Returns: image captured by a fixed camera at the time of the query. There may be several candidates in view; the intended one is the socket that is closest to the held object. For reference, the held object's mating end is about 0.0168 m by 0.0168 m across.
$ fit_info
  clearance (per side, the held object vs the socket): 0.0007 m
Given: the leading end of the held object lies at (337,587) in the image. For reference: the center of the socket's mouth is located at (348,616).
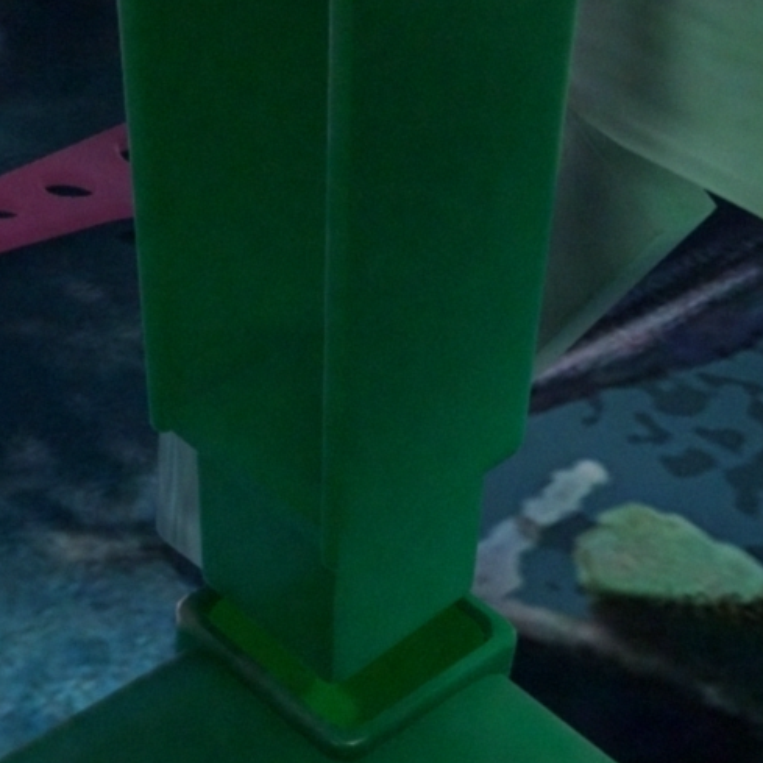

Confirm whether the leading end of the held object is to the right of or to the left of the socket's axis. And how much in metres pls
Left, 0.0013 m

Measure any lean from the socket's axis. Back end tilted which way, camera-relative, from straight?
Toward the camera.

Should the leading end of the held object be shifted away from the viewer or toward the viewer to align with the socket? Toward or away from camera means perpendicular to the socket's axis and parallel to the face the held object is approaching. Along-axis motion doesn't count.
Toward

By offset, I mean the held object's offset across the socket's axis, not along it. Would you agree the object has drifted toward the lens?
No

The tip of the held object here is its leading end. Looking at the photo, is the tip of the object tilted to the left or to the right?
To the right.

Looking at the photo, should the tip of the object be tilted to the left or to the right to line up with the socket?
To the left.
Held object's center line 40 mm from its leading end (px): (348,184)
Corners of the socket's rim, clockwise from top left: (194,604), (351,515), (501,628), (345,732)
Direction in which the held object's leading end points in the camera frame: [-0.03, 0.71, 0.70]
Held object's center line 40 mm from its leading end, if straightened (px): (392,163)
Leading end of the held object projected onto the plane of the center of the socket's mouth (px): (335,599)
